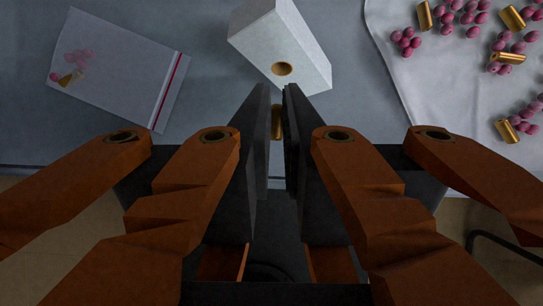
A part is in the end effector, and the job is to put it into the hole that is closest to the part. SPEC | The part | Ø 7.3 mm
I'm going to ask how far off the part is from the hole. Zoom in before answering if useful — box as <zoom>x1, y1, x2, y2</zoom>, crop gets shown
<zoom>210, 40, 350, 180</zoom>
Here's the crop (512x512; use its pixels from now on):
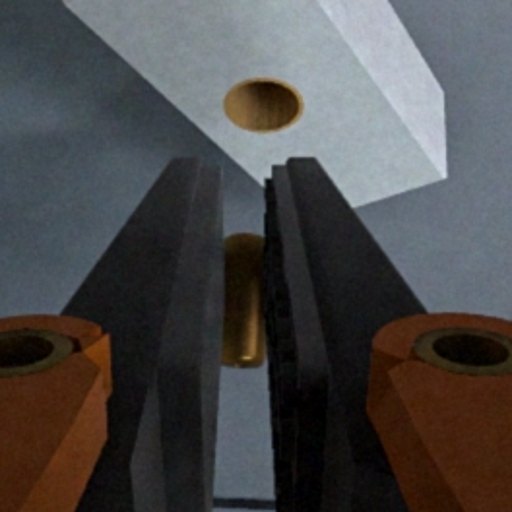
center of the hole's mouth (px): (263, 106)
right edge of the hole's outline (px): (299, 108)
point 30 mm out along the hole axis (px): (255, 280)
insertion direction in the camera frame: [0.05, -0.95, 0.30]
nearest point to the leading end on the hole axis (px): (257, 228)
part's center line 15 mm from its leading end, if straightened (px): (241, 329)
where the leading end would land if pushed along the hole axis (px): (252, 118)

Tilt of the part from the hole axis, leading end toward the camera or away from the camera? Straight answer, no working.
toward

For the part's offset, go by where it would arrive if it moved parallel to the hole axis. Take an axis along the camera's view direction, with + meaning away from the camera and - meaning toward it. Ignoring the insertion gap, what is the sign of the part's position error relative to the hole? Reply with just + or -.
+

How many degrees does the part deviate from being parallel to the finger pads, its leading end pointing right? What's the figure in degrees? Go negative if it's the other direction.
3
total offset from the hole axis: 3 mm
